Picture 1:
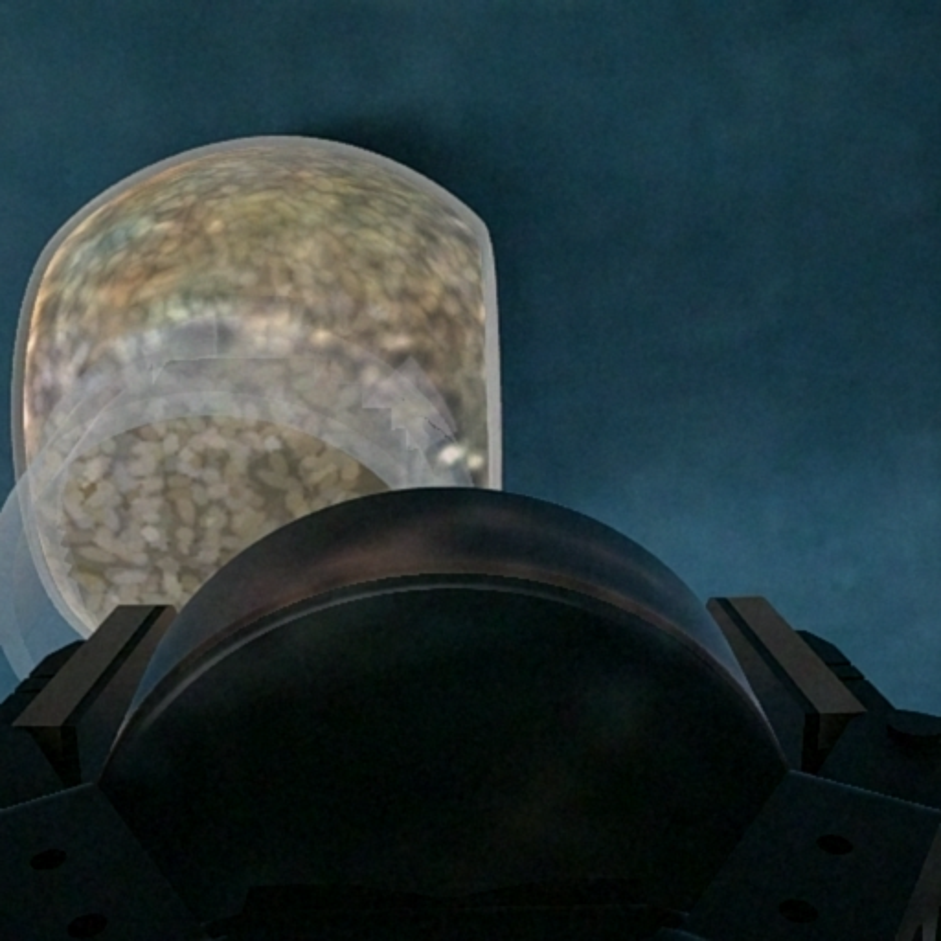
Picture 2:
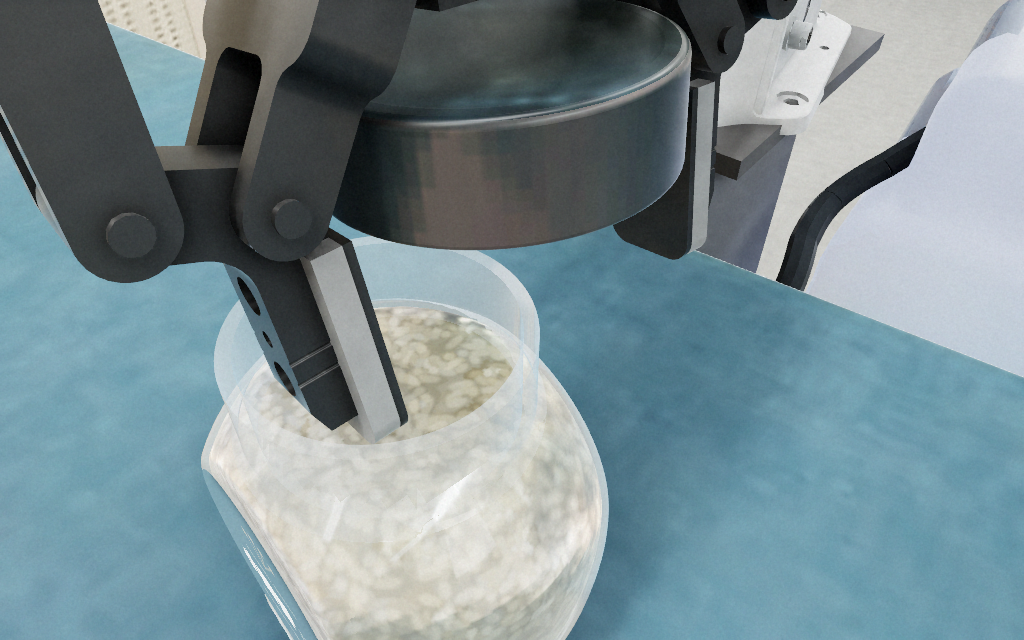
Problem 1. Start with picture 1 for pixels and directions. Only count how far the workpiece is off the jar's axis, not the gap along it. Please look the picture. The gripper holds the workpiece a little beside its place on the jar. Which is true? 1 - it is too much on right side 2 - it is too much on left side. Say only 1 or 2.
1
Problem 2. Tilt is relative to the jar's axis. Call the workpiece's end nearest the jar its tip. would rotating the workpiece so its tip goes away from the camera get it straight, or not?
no
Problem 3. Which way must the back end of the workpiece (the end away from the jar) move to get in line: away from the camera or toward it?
Away from the camera
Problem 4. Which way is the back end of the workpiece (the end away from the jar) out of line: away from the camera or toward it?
Toward it
